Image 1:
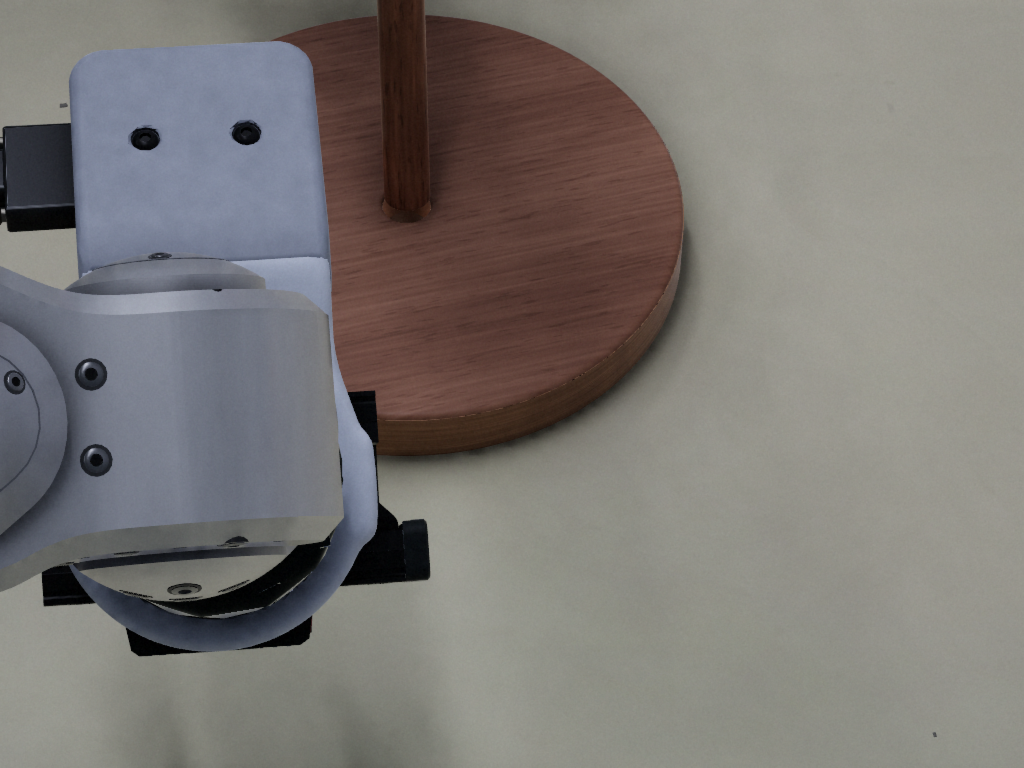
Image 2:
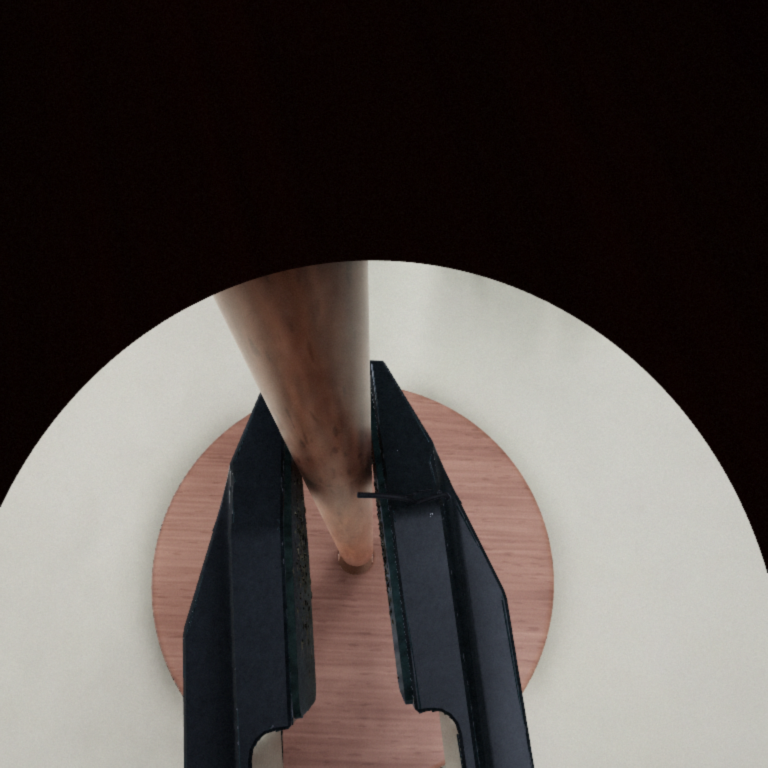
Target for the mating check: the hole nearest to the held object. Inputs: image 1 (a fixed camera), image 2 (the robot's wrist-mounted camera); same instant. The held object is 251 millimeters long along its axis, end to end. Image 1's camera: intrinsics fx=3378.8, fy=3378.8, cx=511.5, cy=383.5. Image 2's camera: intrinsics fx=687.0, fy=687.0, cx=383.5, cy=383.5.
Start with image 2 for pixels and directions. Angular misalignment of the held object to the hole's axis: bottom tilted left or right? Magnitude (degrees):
Right, 2 degrees

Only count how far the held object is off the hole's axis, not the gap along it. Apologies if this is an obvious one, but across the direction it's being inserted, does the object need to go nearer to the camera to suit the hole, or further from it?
nearer

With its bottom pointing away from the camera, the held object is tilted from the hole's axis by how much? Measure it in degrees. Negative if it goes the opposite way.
10

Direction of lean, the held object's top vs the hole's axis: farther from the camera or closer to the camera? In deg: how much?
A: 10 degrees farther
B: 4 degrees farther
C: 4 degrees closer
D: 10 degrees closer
D

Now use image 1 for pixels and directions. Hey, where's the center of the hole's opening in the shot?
(406, 203)

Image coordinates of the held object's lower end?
(407, 198)

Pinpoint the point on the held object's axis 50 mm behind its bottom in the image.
(401, 37)

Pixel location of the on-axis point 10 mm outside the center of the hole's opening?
(406, 177)

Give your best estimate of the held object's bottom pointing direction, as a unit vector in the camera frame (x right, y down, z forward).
[0.01, 0.77, 0.64]

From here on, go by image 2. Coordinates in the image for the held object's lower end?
(356, 549)

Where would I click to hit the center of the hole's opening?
(355, 556)

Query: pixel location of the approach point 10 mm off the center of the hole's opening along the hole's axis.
(355, 548)

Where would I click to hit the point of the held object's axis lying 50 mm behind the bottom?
(352, 531)

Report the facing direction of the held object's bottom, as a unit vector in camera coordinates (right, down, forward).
[-0.01, 0.33, 0.94]

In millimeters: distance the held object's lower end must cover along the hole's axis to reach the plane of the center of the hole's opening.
3.9 mm

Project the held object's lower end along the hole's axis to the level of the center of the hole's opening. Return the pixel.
(356, 552)

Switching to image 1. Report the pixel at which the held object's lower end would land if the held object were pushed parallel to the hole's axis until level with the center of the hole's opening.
(407, 208)
